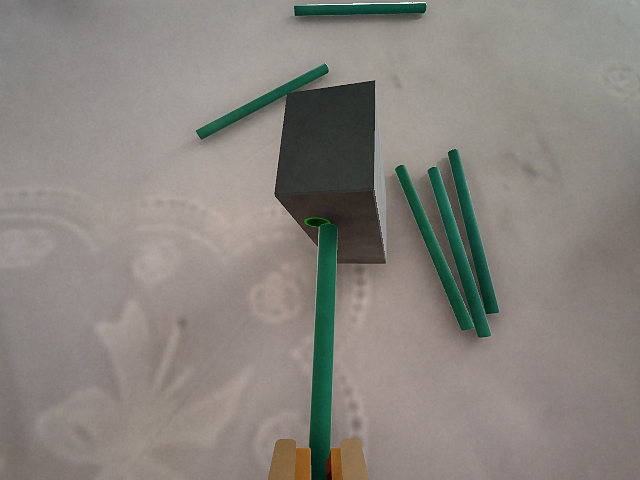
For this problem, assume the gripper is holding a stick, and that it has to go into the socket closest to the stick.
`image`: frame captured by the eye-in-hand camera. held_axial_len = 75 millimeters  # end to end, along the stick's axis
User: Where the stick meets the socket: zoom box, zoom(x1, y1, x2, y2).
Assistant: zoom(250, 190, 420, 360)
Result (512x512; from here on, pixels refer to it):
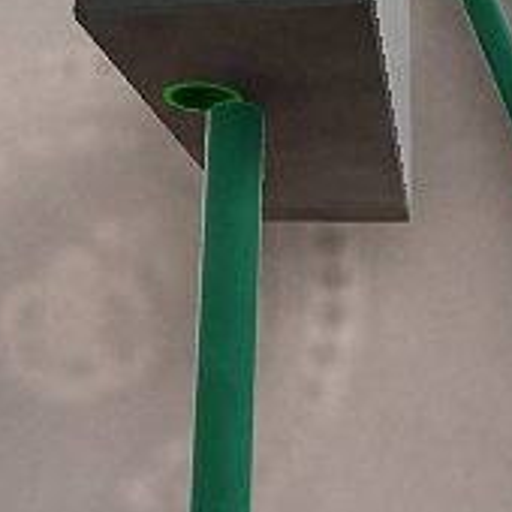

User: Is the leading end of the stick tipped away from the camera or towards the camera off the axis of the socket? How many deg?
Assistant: towards, 5°

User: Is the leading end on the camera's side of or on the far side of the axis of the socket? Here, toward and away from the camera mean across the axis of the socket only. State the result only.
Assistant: camera's side

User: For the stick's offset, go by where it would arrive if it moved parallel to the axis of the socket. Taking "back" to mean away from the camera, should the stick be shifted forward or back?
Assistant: back

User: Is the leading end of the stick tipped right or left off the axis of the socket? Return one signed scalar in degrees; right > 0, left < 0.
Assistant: -1
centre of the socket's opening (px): [202, 98]
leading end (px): [236, 108]
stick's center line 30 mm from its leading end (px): [222, 463]
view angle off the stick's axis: 74°
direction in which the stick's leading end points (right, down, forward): [0.04, -0.97, 0.23]
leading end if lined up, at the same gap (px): [201, 117]
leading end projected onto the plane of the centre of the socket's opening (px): [237, 88]
